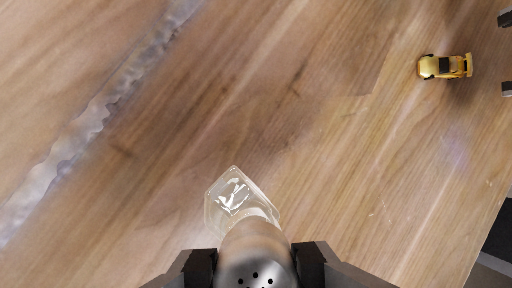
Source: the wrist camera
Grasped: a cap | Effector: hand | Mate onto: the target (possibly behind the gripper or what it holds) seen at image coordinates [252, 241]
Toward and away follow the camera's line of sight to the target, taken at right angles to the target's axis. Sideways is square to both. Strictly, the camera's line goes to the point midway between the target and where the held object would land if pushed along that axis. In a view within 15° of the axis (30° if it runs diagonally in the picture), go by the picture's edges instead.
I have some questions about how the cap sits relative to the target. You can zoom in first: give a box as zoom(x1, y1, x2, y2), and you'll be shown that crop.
zoom(210, 168, 330, 288)
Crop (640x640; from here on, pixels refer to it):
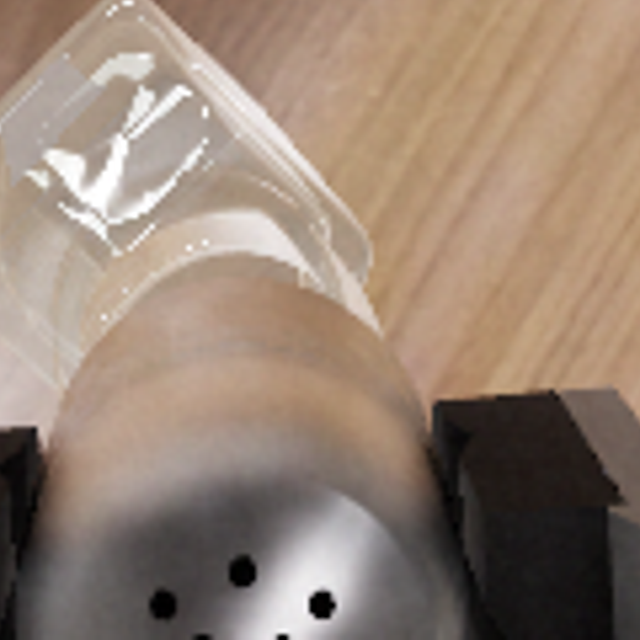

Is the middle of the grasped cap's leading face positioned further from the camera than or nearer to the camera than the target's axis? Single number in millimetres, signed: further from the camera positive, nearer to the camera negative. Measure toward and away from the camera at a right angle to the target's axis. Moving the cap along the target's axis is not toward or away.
3.3

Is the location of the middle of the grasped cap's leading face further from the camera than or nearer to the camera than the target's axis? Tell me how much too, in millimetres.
further, 3.3 mm

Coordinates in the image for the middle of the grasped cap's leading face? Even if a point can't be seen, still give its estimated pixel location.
[240, 468]

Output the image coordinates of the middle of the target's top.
[228, 393]

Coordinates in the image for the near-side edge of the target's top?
[170, 240]

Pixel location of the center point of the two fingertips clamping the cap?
[240, 486]

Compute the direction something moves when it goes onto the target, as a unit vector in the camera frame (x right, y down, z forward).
[-0.22, 0.00, 0.97]

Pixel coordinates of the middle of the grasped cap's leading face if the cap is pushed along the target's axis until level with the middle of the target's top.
[227, 432]

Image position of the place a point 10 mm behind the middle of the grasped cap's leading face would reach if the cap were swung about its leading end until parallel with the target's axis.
[269, 547]
